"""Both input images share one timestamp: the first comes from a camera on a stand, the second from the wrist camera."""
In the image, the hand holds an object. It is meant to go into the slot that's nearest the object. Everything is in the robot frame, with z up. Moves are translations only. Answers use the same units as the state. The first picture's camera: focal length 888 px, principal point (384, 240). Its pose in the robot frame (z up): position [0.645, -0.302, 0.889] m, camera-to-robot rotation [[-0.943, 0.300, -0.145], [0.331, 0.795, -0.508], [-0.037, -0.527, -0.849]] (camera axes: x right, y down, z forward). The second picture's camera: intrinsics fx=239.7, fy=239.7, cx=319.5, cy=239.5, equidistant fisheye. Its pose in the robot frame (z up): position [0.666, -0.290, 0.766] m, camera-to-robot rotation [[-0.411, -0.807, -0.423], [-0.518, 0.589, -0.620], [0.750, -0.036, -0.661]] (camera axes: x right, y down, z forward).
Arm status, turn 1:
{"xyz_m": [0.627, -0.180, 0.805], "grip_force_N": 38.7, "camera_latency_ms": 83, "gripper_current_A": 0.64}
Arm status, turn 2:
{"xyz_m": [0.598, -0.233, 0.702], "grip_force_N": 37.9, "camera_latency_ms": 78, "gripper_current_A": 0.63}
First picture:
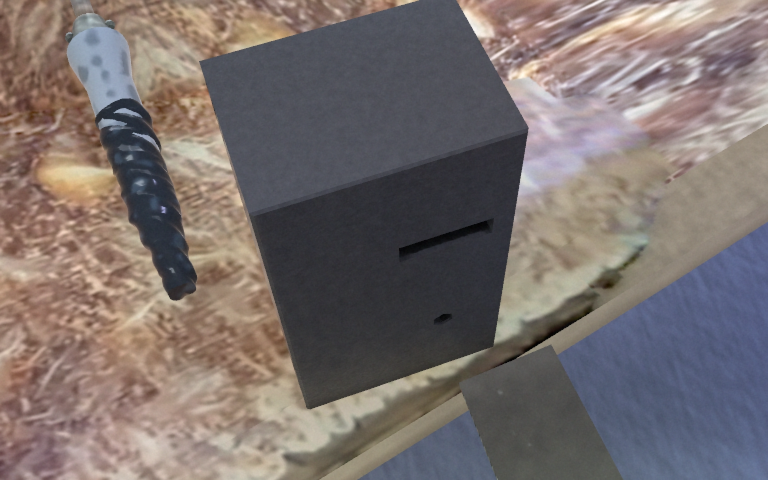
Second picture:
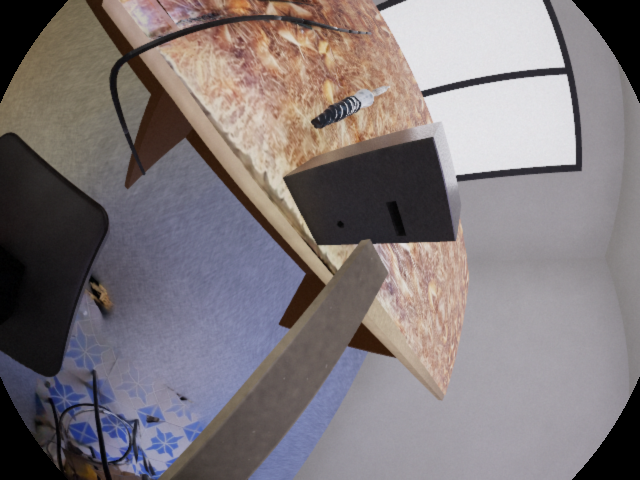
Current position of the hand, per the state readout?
[0.598, -0.233, 0.702]
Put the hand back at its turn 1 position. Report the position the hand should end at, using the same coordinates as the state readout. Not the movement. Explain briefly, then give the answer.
Now at [0.598, -0.233, 0.702]
Move by [0.029, 0.053, 0.103]
x: 0.598 + 0.029 = 0.627
y: -0.233 + 0.053 = -0.180
z: 0.702 + 0.103 = 0.805
Final answer: [0.627, -0.180, 0.805]
